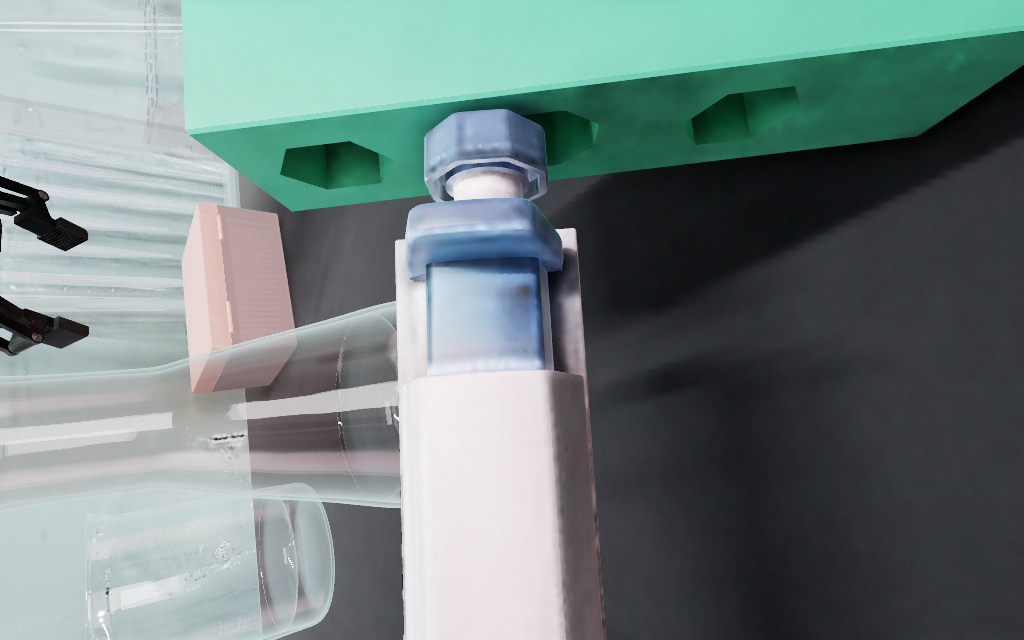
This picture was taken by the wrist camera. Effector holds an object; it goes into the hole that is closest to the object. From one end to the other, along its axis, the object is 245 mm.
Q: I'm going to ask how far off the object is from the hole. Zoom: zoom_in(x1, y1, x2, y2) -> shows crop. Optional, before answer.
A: zoom_in(140, 0, 720, 580)
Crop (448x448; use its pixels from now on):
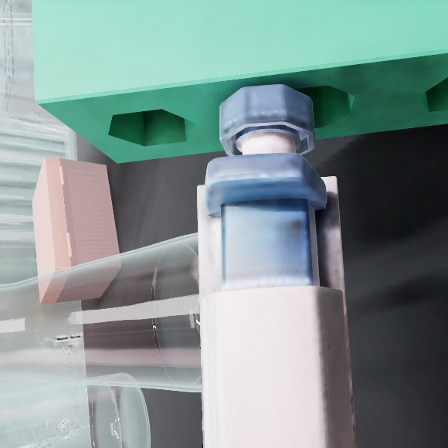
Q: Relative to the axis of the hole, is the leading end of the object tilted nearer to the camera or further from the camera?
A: Further
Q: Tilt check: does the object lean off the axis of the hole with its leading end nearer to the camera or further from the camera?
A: Further
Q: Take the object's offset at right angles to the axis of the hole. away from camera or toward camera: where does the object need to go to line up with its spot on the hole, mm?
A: away from camera, 5.9 mm
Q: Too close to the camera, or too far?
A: Too close.
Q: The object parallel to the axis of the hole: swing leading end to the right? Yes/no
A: No
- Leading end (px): (267, 109)
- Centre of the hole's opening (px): (306, 110)
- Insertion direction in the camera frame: [-0.11, -0.99, 0.13]
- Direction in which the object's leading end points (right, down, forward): [-0.05, -0.98, 0.21]
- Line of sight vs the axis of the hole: 65°
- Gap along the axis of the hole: 1.4 mm
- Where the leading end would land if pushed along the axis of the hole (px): (266, 102)
